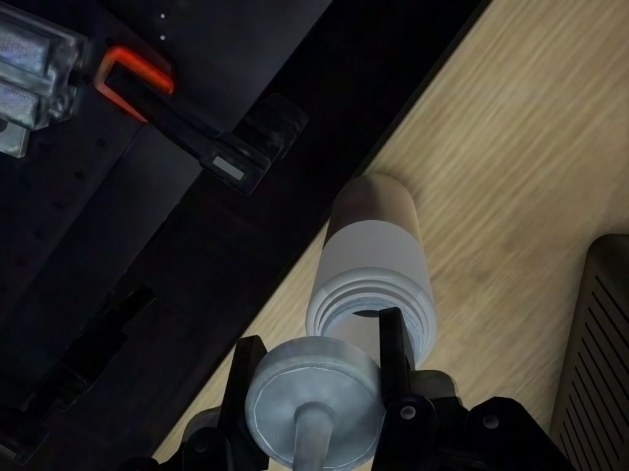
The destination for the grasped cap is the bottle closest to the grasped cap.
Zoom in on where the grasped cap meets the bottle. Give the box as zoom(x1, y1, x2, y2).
zoom(150, 141, 480, 471)
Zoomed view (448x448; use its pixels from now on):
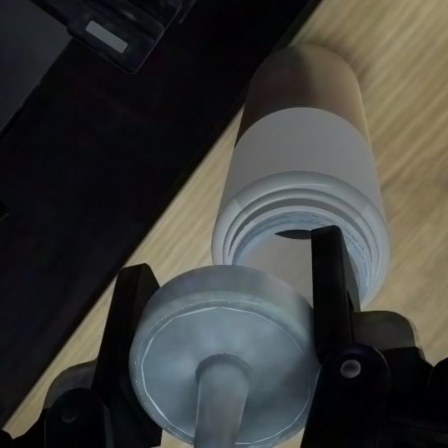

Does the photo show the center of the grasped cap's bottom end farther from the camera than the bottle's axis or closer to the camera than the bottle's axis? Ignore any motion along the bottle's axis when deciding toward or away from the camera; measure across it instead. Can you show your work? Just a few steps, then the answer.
Leading end at (230, 345), bottle at (299, 282)
Gap along the axis ≈ 34.4 mm
Pushed straight on, it lands at (244, 261)
Its miss has a component of 15.0 px closer to the camera
Scale that way ≈ 3.41 px/mm
Offset = 15.0 / 3.41 = 4.4 mm
Answer: Closer

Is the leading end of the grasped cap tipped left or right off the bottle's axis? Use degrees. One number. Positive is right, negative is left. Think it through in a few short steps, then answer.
Leading end at (230, 345)
20 mm back along its center line: (219, 411)
If it were straight, that would be at (220, 411)
The difference has a component of 0.7 px left
At about 5.33 px/mm, that's 0.7 / 5.33 = 0.1 mm
Its back end leans asin(0.1 / 20) = 0° that way
Answer: 0
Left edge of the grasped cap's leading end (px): (137, 334)
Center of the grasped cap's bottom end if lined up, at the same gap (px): (296, 370)
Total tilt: 1°
